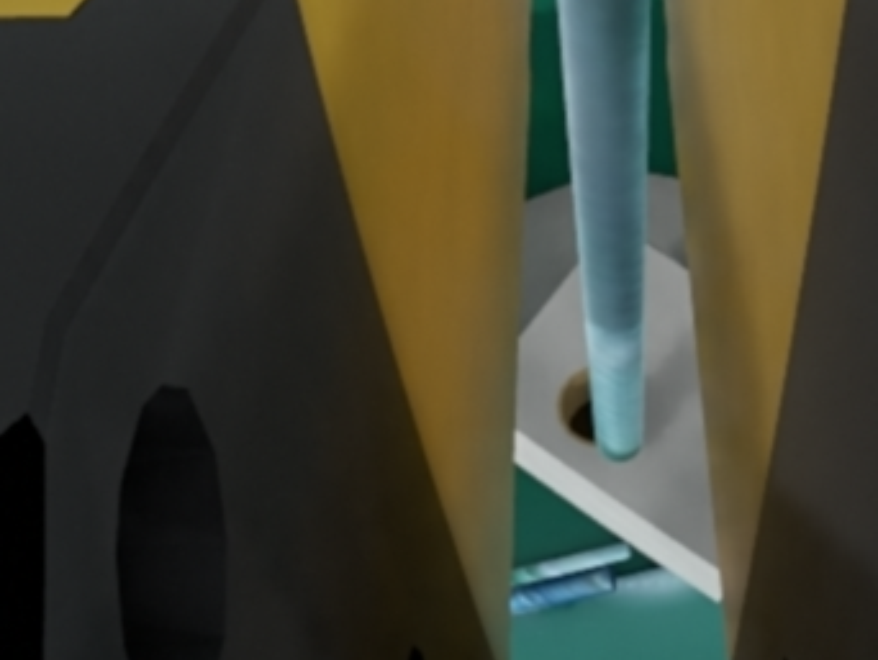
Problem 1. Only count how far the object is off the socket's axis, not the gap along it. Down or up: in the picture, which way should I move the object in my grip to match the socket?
up
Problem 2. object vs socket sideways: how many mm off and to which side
3 mm, right
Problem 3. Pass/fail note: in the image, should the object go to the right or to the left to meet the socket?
To the left
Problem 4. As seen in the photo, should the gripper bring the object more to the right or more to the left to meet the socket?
It should bring it more to the left.
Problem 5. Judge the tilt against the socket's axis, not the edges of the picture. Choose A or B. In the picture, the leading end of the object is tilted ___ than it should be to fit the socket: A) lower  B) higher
A
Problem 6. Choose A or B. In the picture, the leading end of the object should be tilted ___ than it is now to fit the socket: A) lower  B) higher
B
